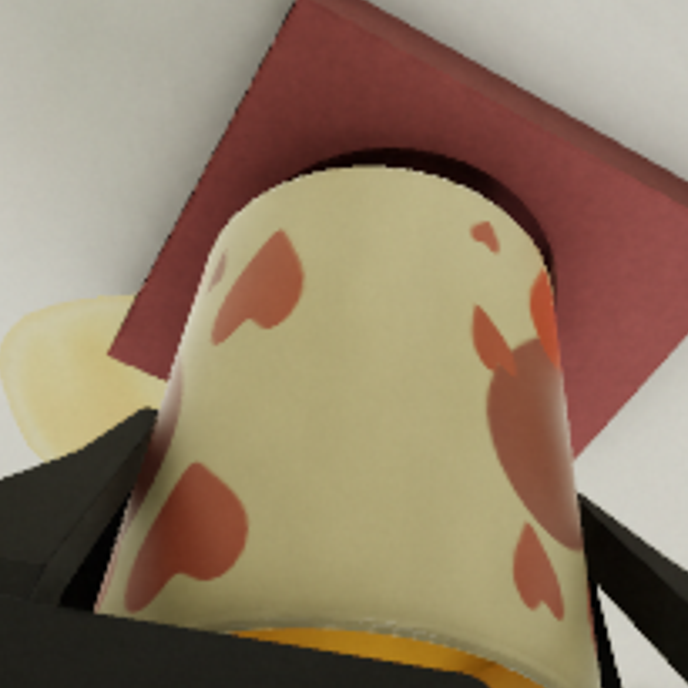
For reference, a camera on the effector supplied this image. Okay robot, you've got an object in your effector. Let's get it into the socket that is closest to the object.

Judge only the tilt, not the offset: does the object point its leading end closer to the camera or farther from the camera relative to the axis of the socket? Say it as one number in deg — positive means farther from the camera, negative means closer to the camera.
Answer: -10
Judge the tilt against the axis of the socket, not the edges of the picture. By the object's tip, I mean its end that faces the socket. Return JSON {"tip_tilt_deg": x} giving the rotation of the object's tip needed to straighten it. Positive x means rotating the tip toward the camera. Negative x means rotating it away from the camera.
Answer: {"tip_tilt_deg": -10}
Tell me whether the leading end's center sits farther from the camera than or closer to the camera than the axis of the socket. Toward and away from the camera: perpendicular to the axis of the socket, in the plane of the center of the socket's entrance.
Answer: closer
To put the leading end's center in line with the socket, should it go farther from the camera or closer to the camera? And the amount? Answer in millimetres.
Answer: farther, 8.2 mm
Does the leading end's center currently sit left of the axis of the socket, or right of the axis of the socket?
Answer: left
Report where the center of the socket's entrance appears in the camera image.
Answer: [394, 292]
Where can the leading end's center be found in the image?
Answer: [378, 295]
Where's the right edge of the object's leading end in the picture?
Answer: [544, 309]
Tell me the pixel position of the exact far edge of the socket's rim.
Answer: [383, 415]
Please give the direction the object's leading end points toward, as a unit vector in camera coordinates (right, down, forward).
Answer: [0.03, -0.62, 0.79]
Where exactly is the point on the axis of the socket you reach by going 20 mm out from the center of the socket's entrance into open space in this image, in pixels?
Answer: [390, 342]
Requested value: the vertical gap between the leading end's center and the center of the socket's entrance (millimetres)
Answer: 13.2 mm
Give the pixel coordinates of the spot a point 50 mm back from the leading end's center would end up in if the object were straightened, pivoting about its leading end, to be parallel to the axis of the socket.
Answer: [363, 450]
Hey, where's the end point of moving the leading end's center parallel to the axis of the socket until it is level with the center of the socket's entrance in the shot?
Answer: [382, 264]
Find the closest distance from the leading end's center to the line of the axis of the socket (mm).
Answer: 9.0 mm
